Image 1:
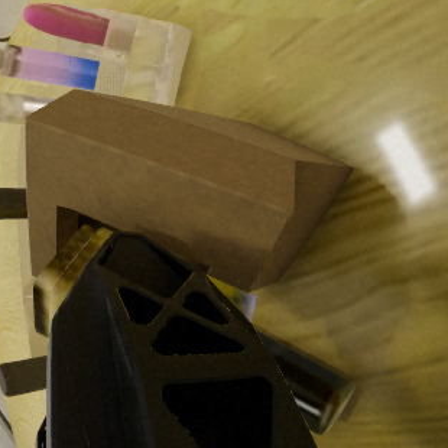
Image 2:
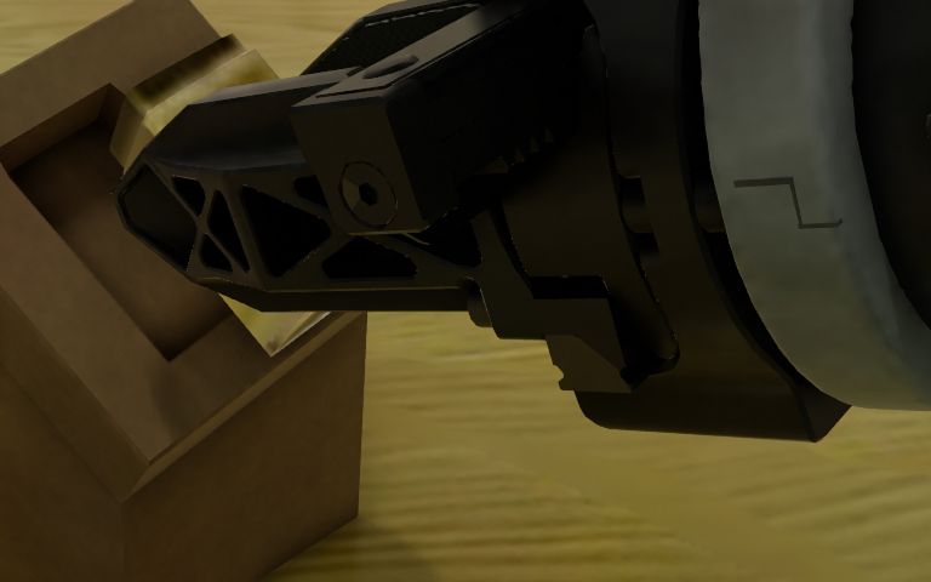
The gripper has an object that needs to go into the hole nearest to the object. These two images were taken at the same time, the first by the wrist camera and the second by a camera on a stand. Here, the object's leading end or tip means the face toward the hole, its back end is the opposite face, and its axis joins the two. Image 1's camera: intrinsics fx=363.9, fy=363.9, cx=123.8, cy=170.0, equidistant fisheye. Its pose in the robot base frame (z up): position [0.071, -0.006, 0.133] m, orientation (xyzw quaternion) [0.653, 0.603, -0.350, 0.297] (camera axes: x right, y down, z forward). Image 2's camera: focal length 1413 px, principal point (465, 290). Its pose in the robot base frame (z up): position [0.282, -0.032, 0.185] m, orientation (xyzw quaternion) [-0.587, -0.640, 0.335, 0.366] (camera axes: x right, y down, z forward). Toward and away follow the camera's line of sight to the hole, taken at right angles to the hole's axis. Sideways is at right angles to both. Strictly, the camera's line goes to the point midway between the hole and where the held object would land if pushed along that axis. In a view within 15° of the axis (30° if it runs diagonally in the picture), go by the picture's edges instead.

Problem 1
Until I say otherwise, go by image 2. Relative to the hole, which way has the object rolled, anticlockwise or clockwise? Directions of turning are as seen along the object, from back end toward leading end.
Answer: clockwise
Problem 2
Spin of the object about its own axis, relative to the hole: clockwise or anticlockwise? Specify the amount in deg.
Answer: 2° clockwise
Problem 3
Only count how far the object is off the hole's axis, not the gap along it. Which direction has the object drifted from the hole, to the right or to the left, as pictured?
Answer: It has drifted to the right.
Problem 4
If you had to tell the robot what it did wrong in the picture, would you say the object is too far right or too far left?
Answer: I'd say it's too far right.
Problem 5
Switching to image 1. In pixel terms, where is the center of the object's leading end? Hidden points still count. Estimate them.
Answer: (159, 287)
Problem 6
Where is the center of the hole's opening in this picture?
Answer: (125, 266)
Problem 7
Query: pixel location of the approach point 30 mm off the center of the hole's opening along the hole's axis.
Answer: (67, 355)
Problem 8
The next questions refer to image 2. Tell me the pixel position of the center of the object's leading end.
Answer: (239, 222)
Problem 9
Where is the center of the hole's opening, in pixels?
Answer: (139, 217)
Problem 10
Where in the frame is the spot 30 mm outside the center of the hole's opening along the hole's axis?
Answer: (180, 129)
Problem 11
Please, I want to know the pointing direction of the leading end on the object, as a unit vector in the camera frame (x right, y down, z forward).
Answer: [-0.38, 0.38, 0.84]
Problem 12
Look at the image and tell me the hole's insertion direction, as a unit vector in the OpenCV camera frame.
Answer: [-0.39, 0.36, 0.85]
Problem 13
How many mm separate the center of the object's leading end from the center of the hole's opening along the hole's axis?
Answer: 9 mm
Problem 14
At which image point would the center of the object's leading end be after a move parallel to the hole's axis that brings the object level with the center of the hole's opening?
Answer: (225, 244)
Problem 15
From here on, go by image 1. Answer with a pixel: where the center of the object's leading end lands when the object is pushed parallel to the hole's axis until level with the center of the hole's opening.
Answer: (172, 262)
